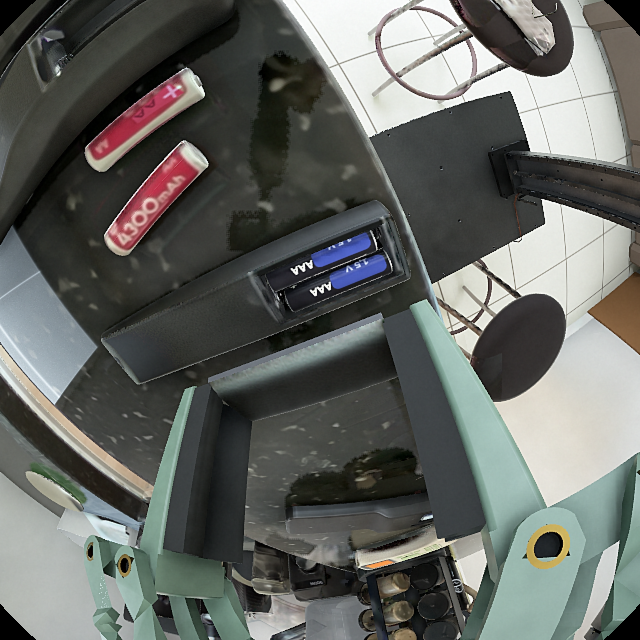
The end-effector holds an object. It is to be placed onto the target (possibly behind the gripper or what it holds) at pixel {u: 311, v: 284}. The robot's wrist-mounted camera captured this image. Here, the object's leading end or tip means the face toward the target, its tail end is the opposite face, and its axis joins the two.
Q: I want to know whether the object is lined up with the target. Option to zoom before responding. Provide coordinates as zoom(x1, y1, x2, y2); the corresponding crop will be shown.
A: zoom(170, 120, 540, 490)
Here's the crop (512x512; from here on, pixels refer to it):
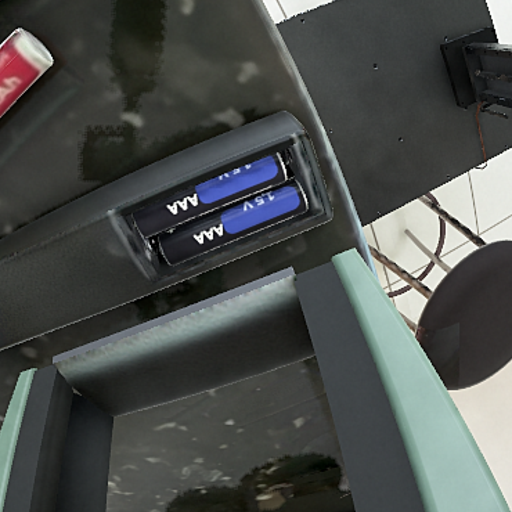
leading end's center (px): (187, 353)
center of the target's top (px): (195, 227)
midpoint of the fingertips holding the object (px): (187, 343)
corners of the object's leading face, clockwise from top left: (53, 356), (292, 266), (324, 345), (116, 411)
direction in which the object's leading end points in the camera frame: [-0.05, -0.64, 0.77]
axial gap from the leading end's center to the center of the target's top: 36.3 mm
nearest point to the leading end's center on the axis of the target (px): (209, 301)
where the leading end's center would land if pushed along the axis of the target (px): (180, 270)
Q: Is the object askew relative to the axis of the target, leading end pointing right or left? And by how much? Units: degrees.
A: right, 3°
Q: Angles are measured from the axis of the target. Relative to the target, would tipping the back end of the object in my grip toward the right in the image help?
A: Yes
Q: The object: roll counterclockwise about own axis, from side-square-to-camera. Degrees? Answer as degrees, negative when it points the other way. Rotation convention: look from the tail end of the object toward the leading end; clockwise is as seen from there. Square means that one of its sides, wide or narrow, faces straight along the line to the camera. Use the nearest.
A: 27
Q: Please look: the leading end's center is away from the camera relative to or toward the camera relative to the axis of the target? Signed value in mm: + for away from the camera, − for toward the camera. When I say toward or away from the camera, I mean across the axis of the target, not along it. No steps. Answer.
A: 12.2
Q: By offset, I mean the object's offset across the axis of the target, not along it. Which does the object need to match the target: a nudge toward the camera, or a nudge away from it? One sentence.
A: It needs a nudge toward the camera.
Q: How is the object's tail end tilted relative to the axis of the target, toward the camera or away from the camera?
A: away
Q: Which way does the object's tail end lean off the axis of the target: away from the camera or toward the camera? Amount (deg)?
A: away, 10°
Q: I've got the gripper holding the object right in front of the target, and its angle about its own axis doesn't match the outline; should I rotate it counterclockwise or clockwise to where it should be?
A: Rotate it 4° clockwise.
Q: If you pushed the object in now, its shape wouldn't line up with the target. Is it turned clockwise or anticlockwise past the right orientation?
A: It's turned anticlockwise past it.
